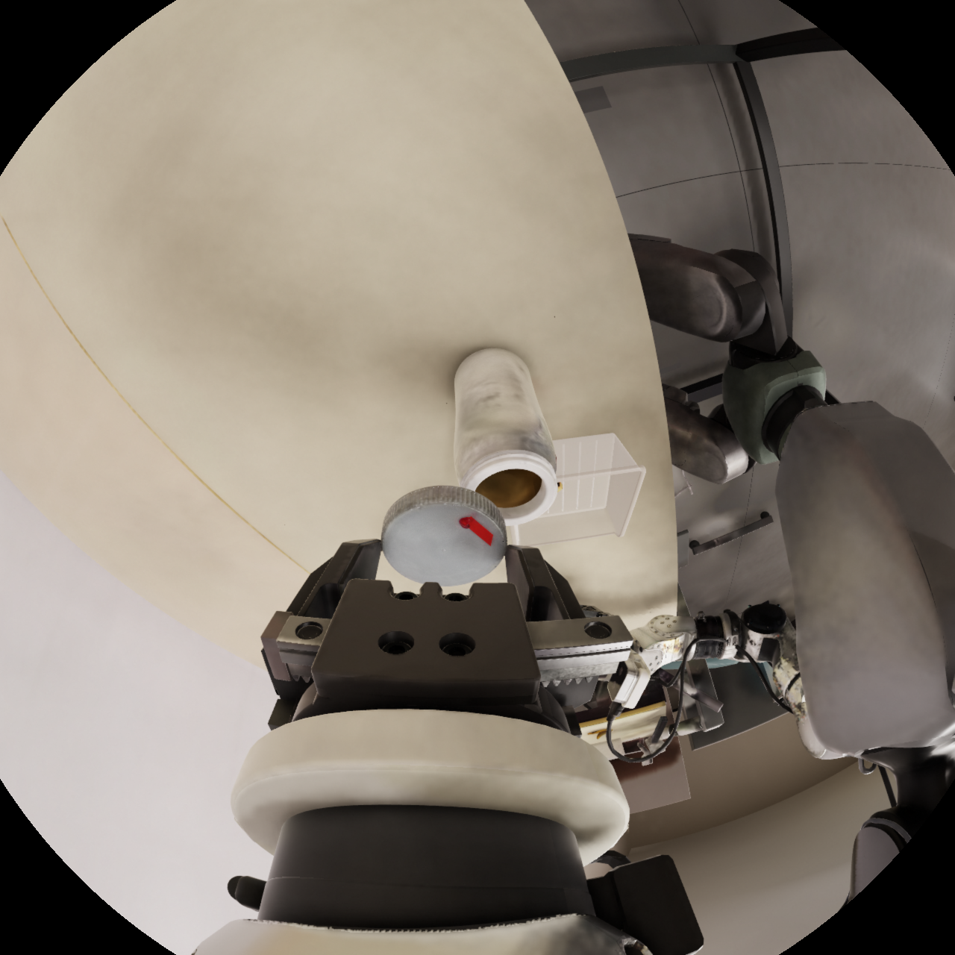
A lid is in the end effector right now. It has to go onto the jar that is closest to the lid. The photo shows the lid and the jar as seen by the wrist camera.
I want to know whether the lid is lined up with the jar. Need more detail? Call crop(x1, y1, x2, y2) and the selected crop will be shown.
crop(290, 380, 650, 740)
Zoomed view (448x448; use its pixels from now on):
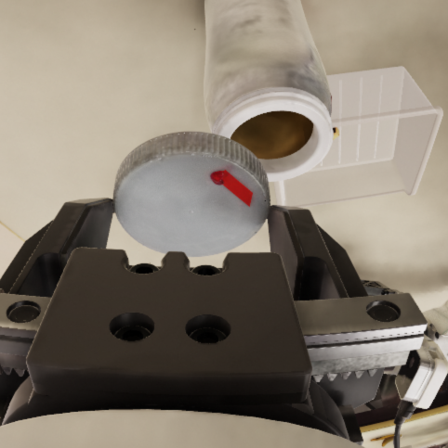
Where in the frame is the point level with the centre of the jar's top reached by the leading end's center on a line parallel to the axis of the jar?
(192, 140)
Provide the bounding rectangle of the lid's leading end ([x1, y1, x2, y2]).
[115, 130, 268, 239]
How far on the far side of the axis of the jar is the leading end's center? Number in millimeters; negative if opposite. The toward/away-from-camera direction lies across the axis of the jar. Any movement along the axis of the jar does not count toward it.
-5
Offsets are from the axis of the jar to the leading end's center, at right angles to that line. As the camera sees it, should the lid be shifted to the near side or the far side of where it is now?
the far side
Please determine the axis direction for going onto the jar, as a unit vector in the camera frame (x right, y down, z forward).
[-0.05, -0.68, 0.73]
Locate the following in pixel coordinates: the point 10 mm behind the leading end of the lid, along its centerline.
(191, 213)
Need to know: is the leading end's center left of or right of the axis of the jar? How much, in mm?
left, 30 mm
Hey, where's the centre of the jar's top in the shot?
(273, 145)
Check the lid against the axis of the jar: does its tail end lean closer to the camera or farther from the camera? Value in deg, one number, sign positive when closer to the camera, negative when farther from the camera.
+6
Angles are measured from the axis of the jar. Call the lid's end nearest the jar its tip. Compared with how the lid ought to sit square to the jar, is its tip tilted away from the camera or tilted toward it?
Away from the camera
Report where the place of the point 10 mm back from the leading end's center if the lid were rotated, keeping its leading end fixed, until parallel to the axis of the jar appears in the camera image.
(191, 215)
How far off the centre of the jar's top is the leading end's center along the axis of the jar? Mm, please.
23 mm
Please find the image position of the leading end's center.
(191, 190)
